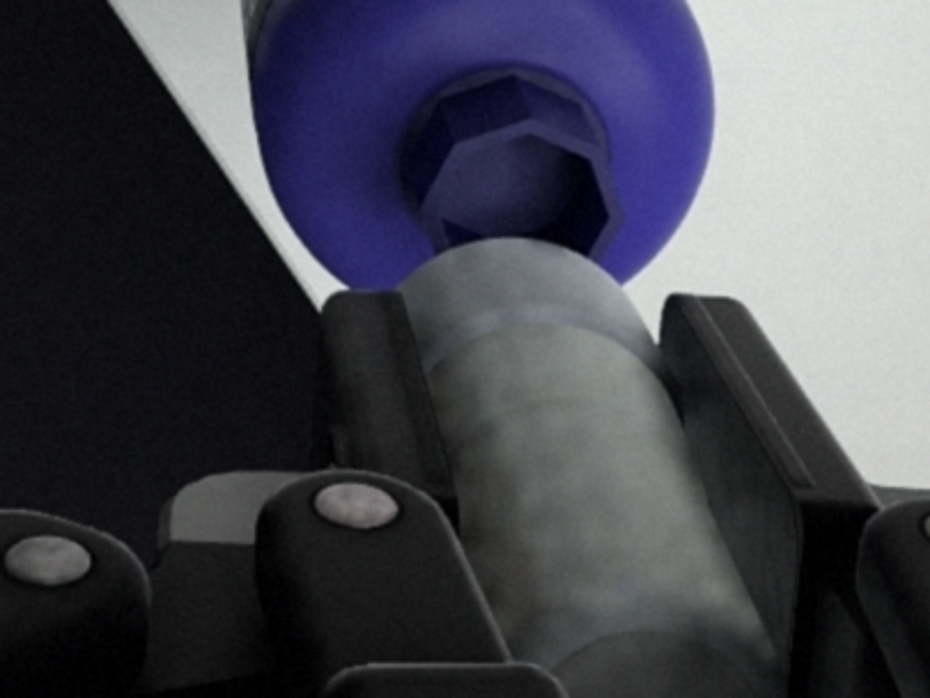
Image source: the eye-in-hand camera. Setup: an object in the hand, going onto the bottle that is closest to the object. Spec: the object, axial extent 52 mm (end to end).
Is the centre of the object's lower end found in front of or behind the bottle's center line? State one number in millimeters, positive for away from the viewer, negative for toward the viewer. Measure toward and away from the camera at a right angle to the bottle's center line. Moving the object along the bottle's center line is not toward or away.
1.3
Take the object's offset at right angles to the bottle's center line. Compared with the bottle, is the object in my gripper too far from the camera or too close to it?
It's too far from the camera.
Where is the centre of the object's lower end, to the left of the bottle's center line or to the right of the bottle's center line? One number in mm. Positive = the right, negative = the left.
-6.2
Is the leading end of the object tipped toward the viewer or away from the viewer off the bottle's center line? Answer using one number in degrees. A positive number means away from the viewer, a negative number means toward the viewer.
6
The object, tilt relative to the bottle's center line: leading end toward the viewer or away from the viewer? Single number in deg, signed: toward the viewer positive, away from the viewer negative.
-6
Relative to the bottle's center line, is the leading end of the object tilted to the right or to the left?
Left
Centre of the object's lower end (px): [505, 374]
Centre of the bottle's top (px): [522, 212]
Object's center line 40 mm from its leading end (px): [603, 638]
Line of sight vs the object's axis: 26°
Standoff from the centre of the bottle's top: 23.9 mm
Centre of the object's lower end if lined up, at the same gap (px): [570, 339]
